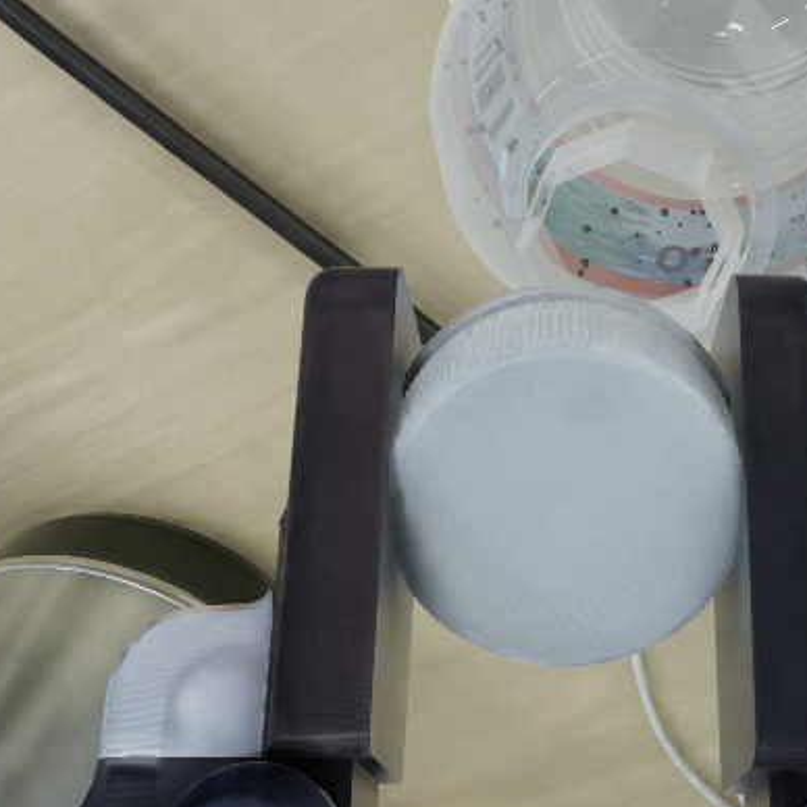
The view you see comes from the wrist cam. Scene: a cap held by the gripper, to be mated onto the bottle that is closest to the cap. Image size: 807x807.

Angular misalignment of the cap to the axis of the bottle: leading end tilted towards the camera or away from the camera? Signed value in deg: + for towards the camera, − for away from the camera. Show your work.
If it were straight, the cap would be seen about 34° from end-on
It's seen about 24° from end-on
Its rear end leans 34 - 24 = 10° towards the camera, so its leading end points away from the camera
Answer: -10

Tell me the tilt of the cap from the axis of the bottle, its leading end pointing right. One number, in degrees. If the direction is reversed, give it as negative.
-7

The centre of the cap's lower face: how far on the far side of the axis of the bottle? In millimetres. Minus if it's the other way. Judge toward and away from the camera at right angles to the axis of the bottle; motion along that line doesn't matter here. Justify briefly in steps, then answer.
Leading end at (563,449), bottle at (624,253)
Gap along the axis ≈ 34.6 mm
Pushed straight on, it lands at (619,273)
Its miss has a component of 21.1 px away from the camera
Scale that way ≈ 8.74 px/mm
Offset = 21.1 / 8.74 = 2.4 mm
Answer: 2.4

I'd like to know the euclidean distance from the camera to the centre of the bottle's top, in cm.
13.8 cm

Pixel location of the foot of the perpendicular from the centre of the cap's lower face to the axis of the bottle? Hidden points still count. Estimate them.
(569,425)

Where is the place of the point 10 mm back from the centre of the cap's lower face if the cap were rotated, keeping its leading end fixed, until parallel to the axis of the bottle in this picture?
(540,519)
